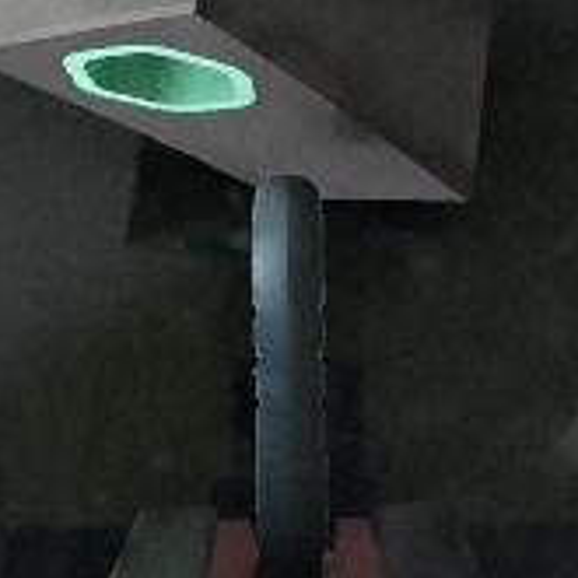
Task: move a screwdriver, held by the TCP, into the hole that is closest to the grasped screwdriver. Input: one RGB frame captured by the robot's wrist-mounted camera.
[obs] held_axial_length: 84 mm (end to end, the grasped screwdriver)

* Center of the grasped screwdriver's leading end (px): (287, 180)
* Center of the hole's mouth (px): (160, 80)
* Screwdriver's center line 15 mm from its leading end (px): (290, 395)
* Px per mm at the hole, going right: 15.0
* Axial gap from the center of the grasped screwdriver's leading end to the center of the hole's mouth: 5.2 mm
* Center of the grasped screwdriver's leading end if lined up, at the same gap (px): (149, 153)
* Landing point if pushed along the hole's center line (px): (296, 109)
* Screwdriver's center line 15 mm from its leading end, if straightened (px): (259, 393)
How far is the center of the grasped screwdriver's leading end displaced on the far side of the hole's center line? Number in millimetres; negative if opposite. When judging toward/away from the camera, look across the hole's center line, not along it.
2.6
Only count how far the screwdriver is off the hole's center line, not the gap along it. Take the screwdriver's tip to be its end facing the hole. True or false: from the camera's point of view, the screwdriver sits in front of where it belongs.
False
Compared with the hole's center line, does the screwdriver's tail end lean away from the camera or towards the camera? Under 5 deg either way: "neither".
neither
